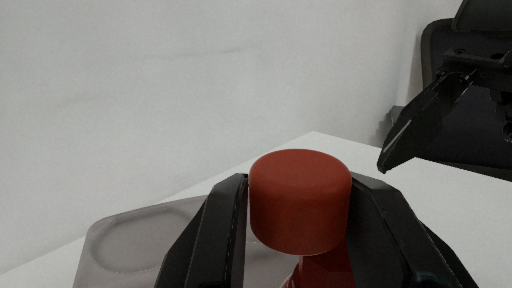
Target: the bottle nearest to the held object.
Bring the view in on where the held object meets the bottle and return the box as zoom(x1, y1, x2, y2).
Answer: zoom(140, 18, 410, 288)
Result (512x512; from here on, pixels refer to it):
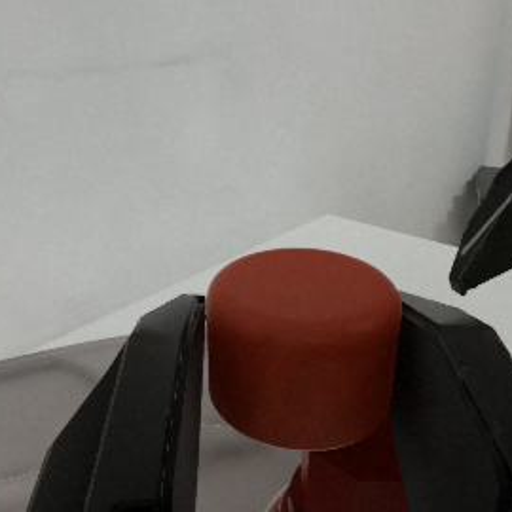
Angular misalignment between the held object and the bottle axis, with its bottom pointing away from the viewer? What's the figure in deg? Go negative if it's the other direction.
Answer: 1
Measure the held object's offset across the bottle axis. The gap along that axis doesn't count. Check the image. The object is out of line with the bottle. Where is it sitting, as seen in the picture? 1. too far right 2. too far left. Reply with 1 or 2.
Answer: 2
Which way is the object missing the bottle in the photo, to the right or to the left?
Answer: It's missing it to the left.
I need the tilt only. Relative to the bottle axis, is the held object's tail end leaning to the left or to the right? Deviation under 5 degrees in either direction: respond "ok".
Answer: ok
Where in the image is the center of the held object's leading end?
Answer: (298, 387)
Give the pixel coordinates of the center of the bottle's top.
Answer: (374, 430)
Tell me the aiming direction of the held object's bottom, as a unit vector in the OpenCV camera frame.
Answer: [0.02, 0.92, 0.40]
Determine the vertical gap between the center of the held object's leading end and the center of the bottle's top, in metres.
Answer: 0.0089
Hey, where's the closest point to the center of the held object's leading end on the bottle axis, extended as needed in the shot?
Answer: (379, 388)
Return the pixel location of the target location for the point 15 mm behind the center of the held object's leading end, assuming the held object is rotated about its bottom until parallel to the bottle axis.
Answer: (302, 309)
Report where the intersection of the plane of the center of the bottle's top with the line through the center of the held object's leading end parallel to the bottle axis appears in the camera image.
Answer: (295, 429)
